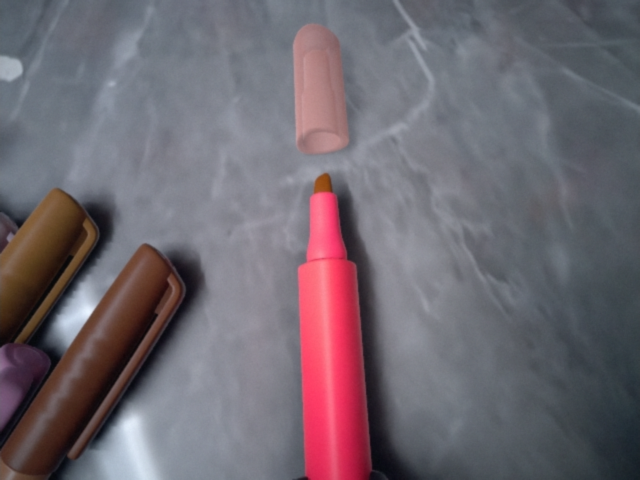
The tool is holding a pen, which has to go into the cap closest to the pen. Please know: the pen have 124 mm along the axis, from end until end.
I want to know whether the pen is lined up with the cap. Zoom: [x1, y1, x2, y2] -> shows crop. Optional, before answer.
[250, 60, 430, 240]
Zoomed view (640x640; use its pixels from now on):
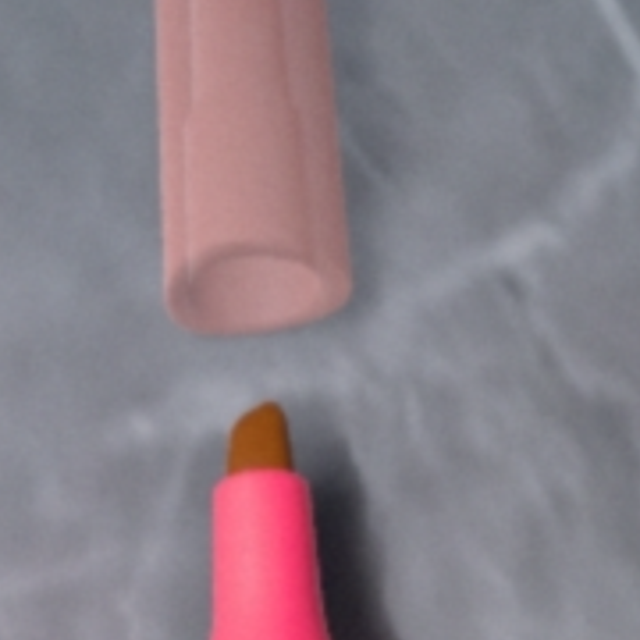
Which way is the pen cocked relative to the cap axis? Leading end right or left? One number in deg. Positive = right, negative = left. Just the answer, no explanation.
0
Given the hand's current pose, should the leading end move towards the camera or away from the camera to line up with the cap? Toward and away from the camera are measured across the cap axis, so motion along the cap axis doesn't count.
Away
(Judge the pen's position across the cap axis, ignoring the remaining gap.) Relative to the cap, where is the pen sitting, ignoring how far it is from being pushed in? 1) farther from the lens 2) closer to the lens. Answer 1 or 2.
2
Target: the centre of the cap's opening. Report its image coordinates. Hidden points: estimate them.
(253, 292)
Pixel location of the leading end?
(262, 401)
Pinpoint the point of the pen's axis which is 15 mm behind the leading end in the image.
(272, 581)
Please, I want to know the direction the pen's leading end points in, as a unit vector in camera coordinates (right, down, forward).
[-0.05, -0.96, 0.27]
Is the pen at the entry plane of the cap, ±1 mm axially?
No
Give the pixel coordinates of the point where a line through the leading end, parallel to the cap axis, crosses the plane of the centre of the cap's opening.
(254, 279)
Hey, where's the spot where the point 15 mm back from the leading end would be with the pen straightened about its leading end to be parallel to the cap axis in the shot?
(273, 582)
